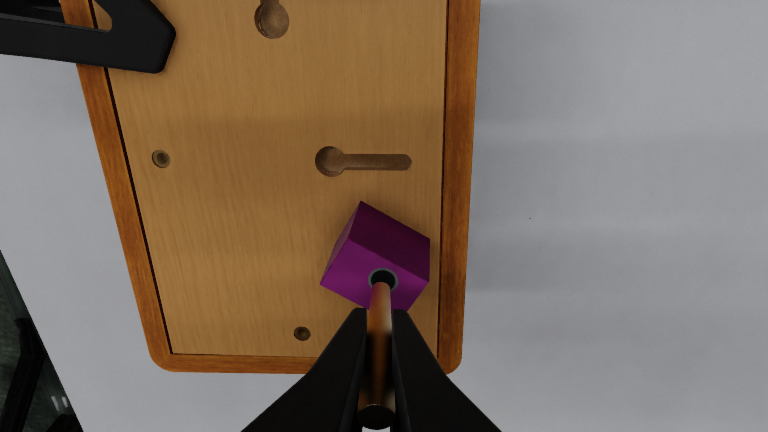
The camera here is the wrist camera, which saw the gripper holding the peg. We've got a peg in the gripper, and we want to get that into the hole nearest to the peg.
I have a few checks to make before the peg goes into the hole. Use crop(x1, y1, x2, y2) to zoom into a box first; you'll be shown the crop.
crop(310, 240, 470, 400)
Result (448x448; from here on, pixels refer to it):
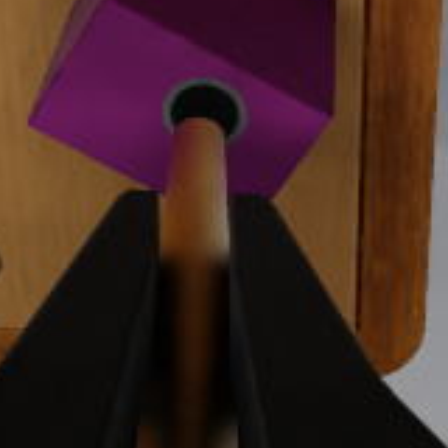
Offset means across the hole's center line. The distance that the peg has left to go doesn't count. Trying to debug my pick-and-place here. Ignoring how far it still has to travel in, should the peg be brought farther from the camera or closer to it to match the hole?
Farther
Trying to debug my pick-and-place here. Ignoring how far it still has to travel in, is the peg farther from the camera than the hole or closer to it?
Closer
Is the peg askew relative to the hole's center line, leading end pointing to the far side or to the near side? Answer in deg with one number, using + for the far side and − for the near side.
-3.9
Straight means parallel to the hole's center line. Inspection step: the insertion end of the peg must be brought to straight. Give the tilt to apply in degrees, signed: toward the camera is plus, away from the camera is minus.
-3.9°
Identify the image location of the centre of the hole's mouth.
(204, 114)
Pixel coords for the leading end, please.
(198, 138)
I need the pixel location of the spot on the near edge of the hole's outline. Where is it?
(209, 85)
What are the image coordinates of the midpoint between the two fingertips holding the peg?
(193, 246)
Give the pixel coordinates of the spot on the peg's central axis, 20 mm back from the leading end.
(192, 286)
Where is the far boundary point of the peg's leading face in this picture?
(194, 158)
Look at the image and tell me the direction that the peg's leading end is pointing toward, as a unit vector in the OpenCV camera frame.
[0.02, -0.49, 0.87]
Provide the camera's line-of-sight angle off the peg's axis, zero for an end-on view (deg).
38.3
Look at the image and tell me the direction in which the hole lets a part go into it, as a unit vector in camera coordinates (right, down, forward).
[0.09, -0.42, 0.90]
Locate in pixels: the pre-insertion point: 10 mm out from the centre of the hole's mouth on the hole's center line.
(194, 171)
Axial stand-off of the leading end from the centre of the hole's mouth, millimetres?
5.5 mm
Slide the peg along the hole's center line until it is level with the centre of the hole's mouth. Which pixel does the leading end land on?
(203, 107)
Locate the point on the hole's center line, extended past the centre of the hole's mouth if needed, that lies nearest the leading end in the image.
(199, 144)
